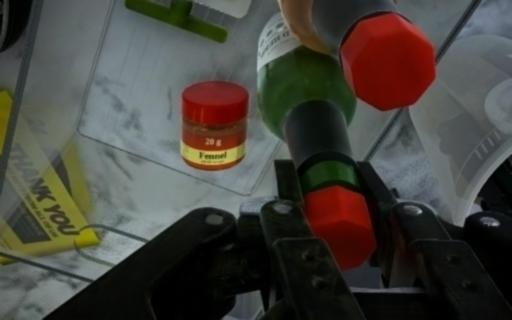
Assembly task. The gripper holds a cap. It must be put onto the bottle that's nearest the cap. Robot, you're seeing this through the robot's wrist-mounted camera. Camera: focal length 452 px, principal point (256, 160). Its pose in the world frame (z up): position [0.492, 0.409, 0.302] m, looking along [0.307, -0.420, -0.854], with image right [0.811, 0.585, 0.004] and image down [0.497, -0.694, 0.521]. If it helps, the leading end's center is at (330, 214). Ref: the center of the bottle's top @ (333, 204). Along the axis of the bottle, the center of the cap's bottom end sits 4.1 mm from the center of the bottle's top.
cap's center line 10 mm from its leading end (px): (335, 237)
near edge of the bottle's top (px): (327, 180)
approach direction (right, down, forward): [0.00, -0.52, 0.85]
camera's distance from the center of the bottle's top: 15.2 cm
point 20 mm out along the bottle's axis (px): (343, 246)
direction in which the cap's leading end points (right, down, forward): [-0.02, -0.59, 0.81]
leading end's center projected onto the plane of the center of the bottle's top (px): (329, 207)
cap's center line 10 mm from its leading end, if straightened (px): (335, 235)
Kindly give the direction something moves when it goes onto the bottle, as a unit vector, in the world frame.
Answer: [0.00, 0.00, -1.00]
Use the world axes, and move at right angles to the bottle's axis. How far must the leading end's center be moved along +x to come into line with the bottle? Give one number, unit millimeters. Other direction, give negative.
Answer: 0.5
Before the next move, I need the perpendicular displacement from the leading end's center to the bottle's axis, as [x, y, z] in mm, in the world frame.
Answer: [0.5, 1.5, 0.0]
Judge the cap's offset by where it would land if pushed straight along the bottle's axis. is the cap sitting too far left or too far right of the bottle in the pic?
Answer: too far left
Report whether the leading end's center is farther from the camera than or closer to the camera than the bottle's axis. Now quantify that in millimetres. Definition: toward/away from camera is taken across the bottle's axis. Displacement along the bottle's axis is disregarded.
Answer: farther, 0.5 mm
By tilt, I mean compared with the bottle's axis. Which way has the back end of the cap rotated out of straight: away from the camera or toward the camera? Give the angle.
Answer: Away from the camera, 5°
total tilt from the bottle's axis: 5 degrees
